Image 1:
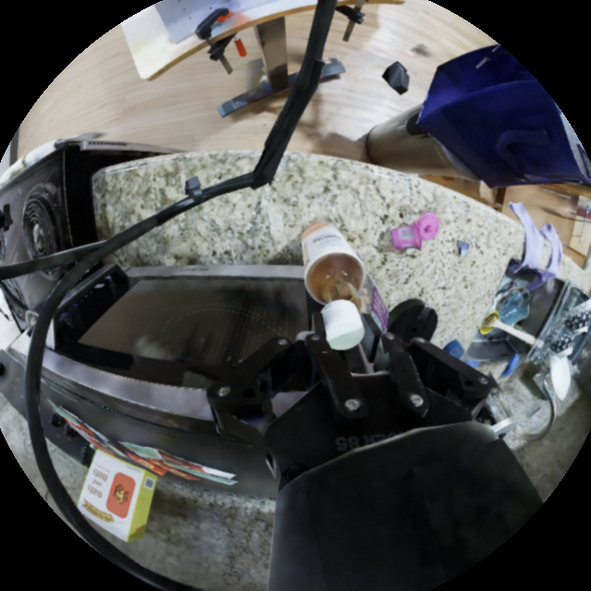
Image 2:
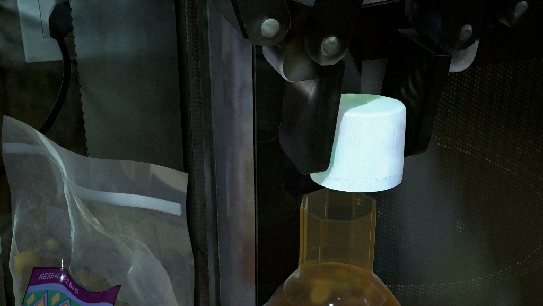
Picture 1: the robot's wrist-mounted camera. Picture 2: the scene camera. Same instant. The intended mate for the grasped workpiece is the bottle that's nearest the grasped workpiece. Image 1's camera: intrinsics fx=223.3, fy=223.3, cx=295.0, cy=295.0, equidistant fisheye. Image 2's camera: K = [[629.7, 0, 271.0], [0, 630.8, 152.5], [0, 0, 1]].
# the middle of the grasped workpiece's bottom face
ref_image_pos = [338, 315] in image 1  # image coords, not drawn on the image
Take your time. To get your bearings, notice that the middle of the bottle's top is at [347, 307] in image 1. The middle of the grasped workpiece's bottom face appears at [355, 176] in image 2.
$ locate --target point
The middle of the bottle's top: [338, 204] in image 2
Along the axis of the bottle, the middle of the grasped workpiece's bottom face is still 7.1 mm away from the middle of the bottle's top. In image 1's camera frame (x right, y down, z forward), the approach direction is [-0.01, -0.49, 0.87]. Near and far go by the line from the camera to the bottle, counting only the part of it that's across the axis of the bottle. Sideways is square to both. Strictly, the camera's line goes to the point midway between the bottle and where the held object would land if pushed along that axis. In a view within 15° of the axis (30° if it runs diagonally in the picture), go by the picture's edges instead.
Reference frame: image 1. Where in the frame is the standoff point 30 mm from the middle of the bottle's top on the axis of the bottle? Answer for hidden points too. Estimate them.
[355, 330]
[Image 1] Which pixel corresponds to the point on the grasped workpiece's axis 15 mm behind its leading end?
[341, 328]
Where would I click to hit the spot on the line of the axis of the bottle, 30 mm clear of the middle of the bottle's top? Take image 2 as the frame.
[341, 115]
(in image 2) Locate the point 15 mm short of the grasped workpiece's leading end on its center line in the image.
[357, 131]
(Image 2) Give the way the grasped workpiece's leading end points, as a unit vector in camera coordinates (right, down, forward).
[0.00, 0.96, 0.30]
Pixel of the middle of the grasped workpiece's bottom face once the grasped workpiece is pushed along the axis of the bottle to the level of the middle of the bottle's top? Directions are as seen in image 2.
[354, 195]
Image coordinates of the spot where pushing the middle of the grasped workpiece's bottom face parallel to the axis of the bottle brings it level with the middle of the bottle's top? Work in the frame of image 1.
[337, 310]
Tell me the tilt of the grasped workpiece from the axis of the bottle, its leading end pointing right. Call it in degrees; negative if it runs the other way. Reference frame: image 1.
4
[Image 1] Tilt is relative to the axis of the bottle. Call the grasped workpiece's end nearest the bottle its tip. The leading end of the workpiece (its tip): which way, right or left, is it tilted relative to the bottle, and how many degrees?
Right, 4°
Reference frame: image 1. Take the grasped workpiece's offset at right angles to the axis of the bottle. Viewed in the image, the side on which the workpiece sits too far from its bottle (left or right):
Left
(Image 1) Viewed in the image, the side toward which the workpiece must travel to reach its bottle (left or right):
Right
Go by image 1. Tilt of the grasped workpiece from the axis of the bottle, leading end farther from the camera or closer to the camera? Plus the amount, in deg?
3 degrees closer
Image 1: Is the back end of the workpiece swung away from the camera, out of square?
Yes
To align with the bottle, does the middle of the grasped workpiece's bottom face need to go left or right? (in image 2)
Left
